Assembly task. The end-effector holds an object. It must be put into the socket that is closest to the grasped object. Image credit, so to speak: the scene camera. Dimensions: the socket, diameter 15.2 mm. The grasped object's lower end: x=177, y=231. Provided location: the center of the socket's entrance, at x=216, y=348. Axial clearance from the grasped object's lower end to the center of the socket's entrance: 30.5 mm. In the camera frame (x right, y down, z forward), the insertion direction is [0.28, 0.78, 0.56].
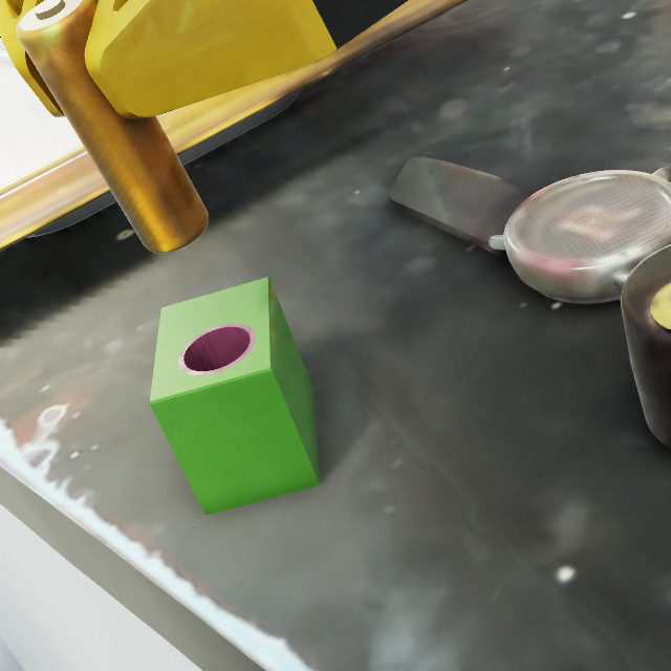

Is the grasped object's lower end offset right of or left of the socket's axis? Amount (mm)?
2.3 mm right
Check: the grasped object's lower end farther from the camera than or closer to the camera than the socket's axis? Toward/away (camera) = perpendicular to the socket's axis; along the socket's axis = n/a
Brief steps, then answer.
Bottom at x=177, y=231, socket at x=216, y=348
Gap along the axis ≈ 30.5 mm
Pushed straight in, it lands at x=229, y=350
Its miss has a component of 6.9 px closer to the camera
Scale that way ≈ 2.5 px/mm
Offset = 6.9 / 2.5 = 2.8 mm
So: Closer
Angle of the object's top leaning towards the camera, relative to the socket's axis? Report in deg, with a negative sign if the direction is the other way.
+5
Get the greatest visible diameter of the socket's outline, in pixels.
71
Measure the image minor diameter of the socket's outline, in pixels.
37
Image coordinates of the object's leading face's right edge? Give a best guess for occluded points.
x=209, y=214
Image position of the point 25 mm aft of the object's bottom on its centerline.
x=118, y=127
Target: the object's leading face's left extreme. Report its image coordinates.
x=145, y=247
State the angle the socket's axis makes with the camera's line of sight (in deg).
58
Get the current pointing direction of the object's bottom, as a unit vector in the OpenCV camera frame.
[0.34, 0.70, 0.63]
